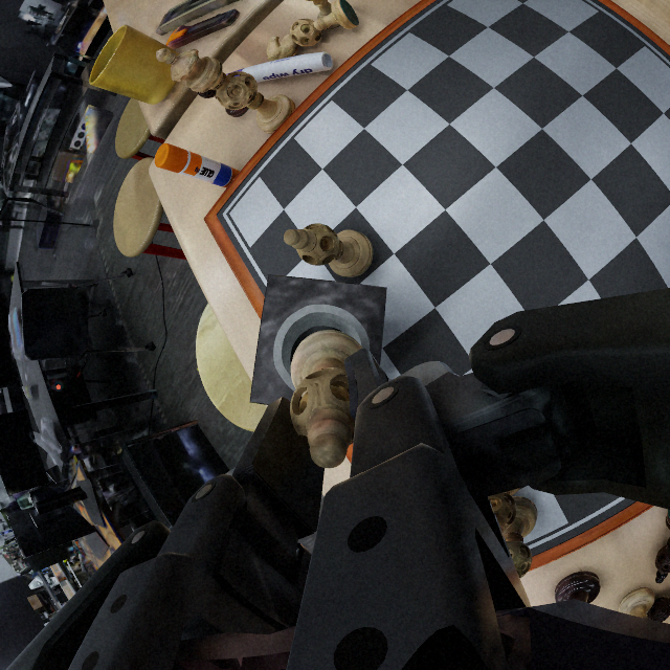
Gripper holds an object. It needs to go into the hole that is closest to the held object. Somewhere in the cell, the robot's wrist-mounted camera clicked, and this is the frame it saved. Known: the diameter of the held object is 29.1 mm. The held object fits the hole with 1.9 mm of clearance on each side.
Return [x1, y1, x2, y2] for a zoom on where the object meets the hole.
[140, 170, 510, 540]
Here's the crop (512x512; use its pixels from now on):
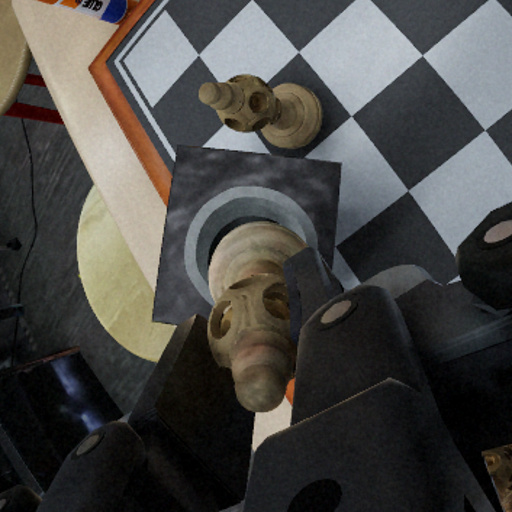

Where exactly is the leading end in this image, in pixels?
(262,270)

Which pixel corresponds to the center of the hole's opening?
(251,251)

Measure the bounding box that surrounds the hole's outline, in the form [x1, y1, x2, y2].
[196, 197, 306, 305]

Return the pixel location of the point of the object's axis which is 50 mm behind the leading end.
(260,348)

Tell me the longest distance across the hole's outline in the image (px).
112 px

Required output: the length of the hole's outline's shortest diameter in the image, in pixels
108 px

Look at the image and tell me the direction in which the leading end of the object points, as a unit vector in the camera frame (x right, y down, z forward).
[-0.01, -0.20, 0.98]

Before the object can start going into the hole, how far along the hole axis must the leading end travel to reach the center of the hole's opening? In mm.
Unclear when looking along the axis: probably 0 to 10 mm. A look from the side would help.

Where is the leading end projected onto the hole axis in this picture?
(250,248)

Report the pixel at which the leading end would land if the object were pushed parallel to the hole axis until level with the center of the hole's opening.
(262,272)

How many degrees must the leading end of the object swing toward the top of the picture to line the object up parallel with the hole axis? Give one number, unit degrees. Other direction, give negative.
-20.7

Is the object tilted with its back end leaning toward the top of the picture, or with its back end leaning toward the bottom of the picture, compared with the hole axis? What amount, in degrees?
Down, 20.7 deg

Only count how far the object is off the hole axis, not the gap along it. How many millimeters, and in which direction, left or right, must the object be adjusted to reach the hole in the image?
3 mm, left

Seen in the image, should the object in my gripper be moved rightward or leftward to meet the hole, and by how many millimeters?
Leftward, 3 mm

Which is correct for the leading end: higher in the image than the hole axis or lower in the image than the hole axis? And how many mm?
Lower, 6 mm

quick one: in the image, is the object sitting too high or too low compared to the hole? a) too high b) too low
b

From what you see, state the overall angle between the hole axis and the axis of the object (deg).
20.7 deg
